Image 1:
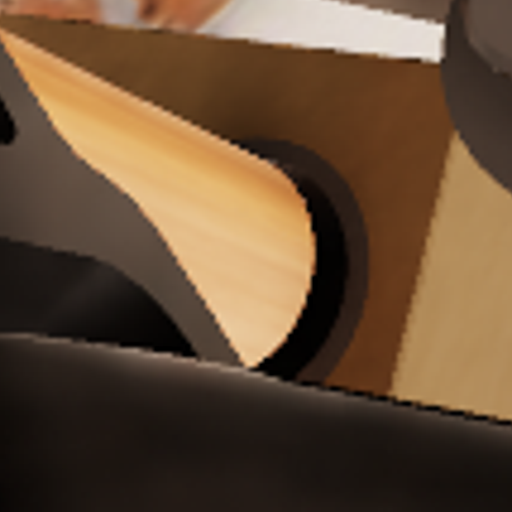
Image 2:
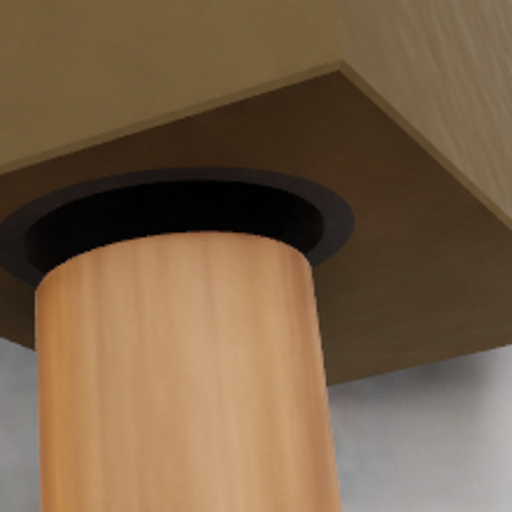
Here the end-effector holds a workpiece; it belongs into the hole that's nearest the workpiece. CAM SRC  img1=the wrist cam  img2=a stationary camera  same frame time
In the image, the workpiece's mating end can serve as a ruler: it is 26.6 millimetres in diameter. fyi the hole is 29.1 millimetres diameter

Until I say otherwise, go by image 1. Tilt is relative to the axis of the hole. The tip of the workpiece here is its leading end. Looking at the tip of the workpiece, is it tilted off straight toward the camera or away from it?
Toward

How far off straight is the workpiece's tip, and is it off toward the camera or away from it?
2°, toward the camera
